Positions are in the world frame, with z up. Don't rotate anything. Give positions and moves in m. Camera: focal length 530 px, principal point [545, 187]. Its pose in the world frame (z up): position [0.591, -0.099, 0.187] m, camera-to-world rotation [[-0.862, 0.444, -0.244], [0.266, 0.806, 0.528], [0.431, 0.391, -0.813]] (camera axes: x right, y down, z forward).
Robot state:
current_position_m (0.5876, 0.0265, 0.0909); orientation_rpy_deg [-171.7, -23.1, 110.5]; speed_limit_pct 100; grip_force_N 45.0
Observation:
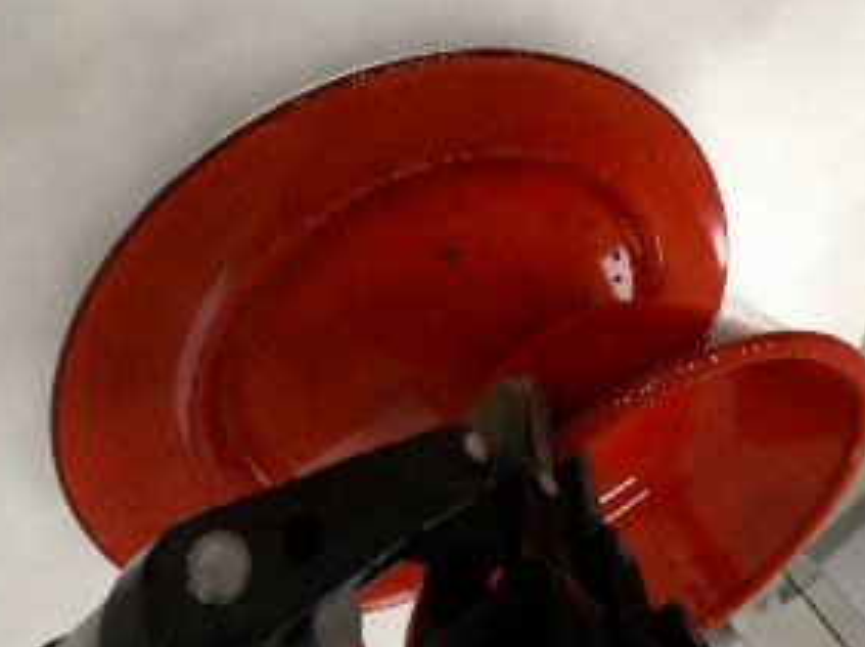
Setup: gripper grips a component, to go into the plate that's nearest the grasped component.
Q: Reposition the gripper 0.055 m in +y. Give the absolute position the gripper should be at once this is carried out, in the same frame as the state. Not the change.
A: (0.5876, 0.0815, 0.0909)
